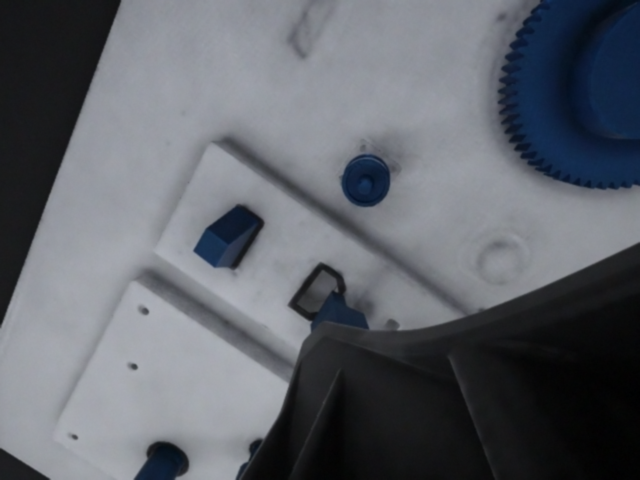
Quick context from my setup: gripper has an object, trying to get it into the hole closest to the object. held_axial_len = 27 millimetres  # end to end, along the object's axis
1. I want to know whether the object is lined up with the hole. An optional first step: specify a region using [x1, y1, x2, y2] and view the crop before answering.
[280, 230, 420, 370]
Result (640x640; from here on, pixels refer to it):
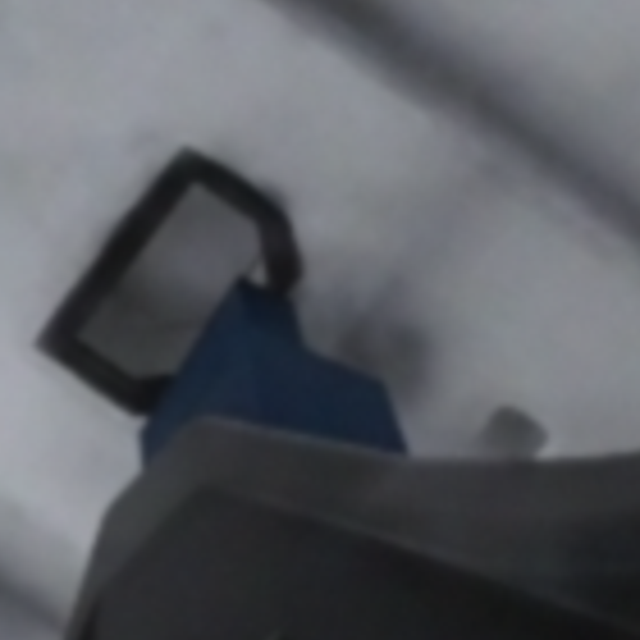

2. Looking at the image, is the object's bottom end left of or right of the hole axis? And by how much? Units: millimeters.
5.6 mm right

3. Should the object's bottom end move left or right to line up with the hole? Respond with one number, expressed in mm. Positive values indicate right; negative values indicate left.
-5.6

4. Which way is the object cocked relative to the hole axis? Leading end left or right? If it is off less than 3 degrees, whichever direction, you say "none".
Left

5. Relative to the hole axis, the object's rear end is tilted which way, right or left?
Right

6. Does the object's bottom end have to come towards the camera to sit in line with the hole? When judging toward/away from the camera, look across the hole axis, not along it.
Yes
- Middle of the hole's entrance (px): (180, 295)
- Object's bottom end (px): (229, 374)
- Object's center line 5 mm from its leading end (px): (235, 410)
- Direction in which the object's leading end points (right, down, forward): [-0.07, -0.36, 0.93]
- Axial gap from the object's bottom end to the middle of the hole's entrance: 1.6 mm
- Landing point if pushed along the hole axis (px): (231, 364)
